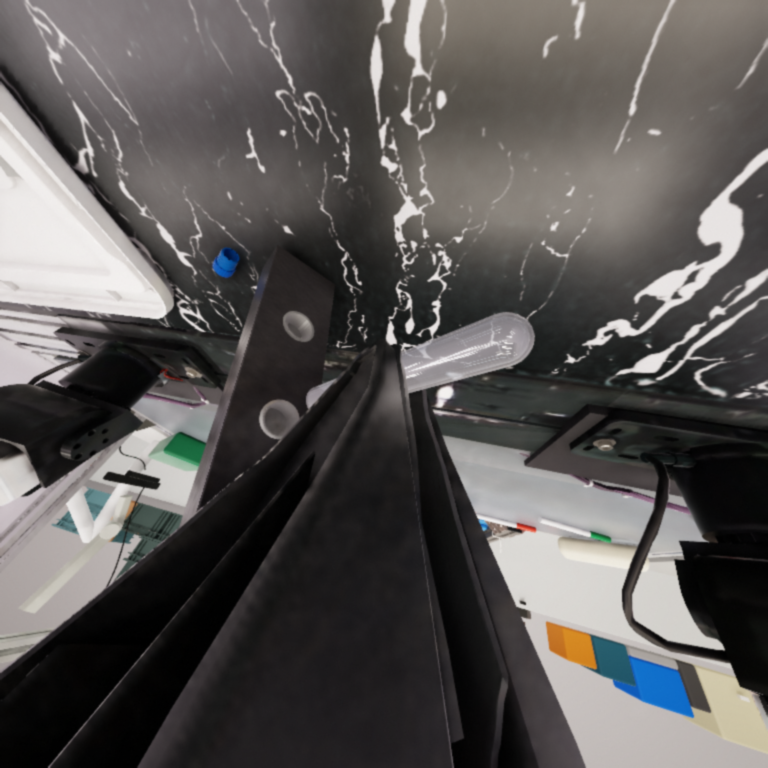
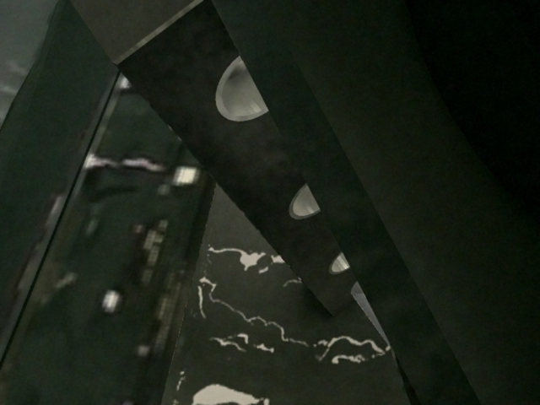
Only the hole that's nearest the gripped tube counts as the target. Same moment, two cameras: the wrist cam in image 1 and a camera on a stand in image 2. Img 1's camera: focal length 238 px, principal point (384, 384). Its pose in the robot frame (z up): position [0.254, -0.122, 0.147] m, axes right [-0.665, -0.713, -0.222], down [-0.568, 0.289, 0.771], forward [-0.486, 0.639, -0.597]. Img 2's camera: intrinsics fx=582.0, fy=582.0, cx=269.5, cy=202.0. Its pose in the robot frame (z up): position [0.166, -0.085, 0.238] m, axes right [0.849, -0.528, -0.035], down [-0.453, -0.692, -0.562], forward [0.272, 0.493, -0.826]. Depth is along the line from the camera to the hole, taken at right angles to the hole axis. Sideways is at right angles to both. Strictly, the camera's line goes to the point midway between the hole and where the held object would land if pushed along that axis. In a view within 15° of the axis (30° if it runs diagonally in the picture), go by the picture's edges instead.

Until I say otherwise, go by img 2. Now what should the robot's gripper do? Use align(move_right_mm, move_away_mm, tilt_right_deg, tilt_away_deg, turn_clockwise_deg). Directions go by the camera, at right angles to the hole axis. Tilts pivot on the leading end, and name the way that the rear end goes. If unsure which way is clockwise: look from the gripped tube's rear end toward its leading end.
align(3.5, -2.3, 2, 3, 0)
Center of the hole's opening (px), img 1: (280, 418)
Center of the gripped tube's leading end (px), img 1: (319, 401)
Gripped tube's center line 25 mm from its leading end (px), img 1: (360, 387)
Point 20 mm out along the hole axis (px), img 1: (301, 409)
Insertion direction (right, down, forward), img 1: [-0.71, 0.29, 0.64]
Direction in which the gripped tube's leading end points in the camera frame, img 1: [-0.74, 0.23, 0.63]
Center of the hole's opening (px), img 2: (317, 195)
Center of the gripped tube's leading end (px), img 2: (370, 280)
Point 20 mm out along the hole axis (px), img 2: (360, 247)
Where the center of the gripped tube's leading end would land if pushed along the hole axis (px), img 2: (310, 205)
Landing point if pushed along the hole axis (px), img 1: (288, 415)
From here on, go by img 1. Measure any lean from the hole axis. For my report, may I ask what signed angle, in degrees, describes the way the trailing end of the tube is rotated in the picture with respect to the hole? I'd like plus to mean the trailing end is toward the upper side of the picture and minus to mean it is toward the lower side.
-3°
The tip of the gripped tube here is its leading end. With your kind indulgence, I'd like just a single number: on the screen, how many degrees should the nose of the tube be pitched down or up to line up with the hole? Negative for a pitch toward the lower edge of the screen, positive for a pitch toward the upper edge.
-3°
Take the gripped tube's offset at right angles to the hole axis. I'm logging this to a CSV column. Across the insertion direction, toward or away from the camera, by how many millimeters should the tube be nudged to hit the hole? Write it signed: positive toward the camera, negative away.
4.1
